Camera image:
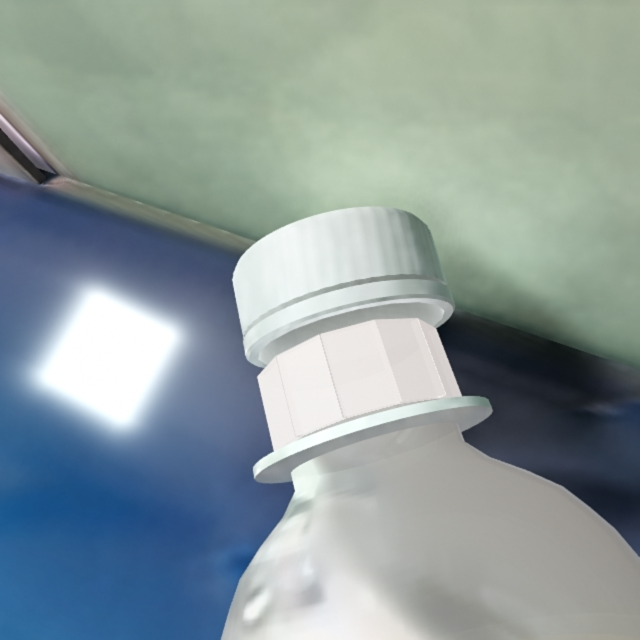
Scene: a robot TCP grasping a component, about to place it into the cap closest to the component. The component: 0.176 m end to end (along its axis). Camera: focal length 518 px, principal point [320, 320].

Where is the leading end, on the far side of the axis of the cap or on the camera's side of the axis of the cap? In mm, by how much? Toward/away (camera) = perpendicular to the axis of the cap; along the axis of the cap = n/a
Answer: 0 mm
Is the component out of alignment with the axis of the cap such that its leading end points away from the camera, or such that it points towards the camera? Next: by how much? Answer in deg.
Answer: Away, 6°
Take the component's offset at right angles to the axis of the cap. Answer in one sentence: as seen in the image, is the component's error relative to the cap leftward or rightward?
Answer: Its error is leftward.
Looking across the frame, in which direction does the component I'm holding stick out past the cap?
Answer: To the left.
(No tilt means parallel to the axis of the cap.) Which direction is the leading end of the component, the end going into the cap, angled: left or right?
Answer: left
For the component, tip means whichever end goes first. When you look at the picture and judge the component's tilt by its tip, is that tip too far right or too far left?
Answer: The tip is too far left.
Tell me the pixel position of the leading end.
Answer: [347, 360]
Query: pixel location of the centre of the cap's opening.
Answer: [351, 338]
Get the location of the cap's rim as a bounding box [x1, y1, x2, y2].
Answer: [259, 302, 444, 366]
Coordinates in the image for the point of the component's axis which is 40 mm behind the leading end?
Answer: [420, 602]
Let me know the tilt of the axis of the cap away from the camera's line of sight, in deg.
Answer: 76°
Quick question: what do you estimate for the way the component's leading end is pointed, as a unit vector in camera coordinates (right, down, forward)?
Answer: [-0.26, -0.89, 0.39]
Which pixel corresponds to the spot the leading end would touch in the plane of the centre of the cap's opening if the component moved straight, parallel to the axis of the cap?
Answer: [342, 340]
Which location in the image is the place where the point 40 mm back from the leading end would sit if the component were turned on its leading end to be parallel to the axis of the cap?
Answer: [407, 600]
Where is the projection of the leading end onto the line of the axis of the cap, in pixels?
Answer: [356, 358]
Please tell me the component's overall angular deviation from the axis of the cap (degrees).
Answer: 7°
